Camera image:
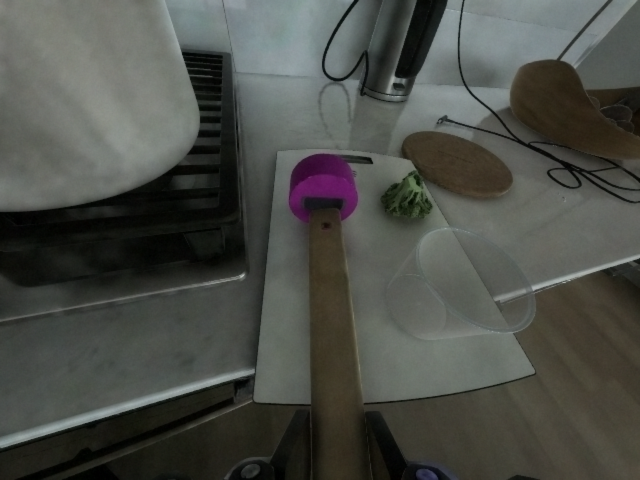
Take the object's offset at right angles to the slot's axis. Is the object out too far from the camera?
Yes
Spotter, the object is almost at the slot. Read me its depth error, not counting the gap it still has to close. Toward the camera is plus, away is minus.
-7.4 mm
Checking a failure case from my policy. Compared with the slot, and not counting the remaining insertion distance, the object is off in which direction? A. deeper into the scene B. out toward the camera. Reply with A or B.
A
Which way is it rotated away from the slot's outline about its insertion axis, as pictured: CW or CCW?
CCW
